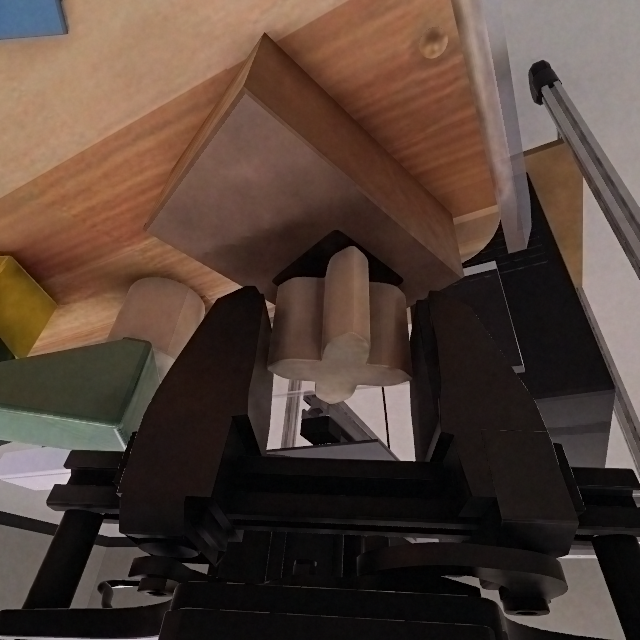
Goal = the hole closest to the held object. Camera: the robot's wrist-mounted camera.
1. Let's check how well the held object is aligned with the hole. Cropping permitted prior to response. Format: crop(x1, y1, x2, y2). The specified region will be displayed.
crop(200, 180, 480, 460)
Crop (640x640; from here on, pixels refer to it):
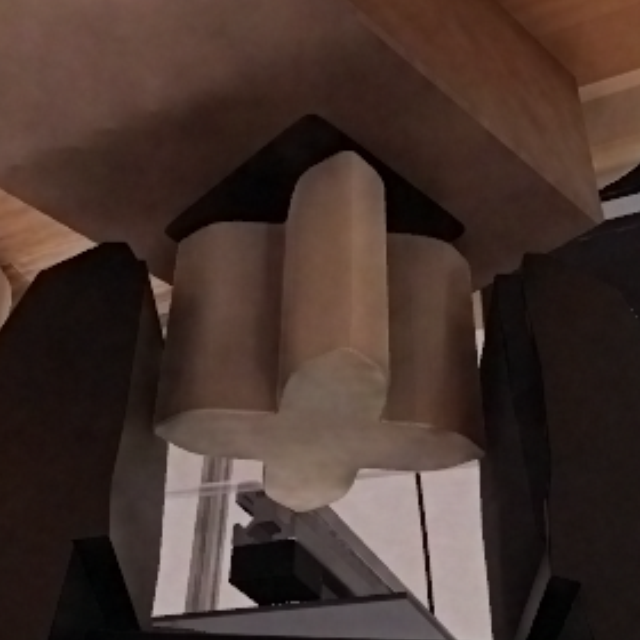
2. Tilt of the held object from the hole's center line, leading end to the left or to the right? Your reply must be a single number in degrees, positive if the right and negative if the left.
-1
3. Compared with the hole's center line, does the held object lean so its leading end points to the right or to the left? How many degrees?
left, 1°
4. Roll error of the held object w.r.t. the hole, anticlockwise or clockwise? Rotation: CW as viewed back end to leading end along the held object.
clockwise
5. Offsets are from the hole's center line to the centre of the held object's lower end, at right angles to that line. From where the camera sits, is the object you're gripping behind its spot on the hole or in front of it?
Behind
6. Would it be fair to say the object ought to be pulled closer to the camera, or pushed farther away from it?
pulled
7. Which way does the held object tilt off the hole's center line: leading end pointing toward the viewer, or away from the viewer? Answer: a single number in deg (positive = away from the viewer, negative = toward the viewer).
-1
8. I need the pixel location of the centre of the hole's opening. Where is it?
[312, 230]
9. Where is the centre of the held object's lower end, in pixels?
[324, 254]
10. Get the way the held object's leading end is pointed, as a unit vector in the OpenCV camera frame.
[0.05, -0.81, 0.58]
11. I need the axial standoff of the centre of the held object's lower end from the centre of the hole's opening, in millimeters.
2 mm
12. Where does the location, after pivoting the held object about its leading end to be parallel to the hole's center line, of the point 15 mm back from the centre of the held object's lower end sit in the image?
[319, 362]
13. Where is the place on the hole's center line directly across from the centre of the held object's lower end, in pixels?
[311, 245]
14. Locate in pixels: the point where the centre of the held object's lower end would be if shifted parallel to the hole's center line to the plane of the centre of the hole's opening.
[324, 240]
